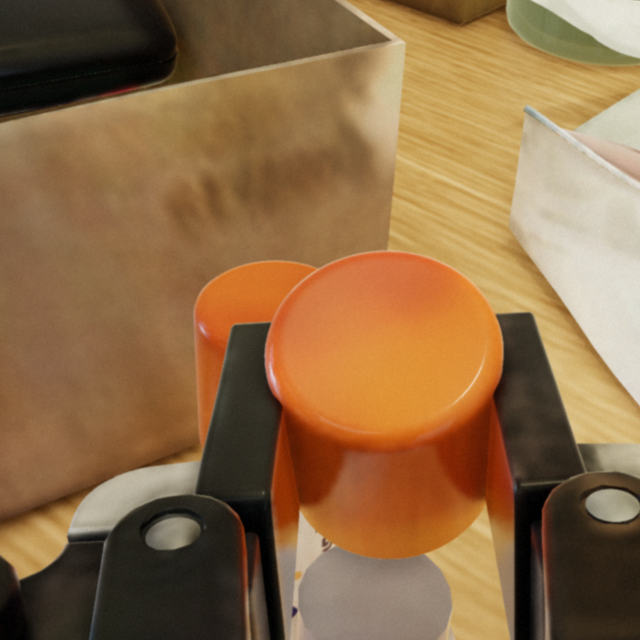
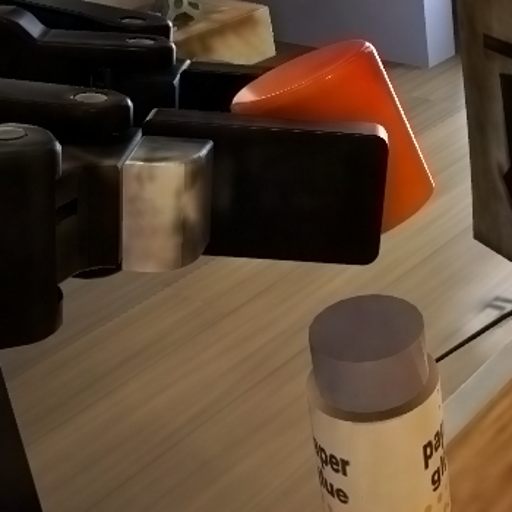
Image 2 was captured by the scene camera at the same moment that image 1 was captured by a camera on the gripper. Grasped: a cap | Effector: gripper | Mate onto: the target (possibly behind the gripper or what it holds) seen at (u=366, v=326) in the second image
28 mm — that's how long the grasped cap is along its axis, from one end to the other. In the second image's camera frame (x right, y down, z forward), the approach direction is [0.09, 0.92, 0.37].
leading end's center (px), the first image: (392, 461)
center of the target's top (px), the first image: (375, 597)
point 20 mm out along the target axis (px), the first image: (383, 493)
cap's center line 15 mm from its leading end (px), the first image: (388, 399)
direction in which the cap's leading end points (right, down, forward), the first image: [0.01, 0.63, 0.78]
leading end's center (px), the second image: (364, 214)
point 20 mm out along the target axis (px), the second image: (354, 230)
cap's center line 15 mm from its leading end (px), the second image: (329, 138)
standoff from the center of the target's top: 23 mm
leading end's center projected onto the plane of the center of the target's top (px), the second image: (377, 328)
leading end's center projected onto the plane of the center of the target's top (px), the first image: (382, 584)

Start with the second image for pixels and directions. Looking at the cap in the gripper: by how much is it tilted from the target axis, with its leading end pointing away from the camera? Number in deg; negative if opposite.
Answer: -6.5

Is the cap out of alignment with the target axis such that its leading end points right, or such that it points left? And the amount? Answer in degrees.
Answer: 17.0 deg right

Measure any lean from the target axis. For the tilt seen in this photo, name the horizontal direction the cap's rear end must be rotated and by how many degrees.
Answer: Right, 17.0°

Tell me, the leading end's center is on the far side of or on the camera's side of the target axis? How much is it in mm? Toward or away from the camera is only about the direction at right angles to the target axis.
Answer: 1 mm to the camera's side

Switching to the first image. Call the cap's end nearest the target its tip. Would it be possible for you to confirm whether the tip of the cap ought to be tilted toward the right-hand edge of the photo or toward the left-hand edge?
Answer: It ought to be tilted toward the left-hand edge.

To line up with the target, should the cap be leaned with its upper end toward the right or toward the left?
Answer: Its upper end should be leaned toward the right.
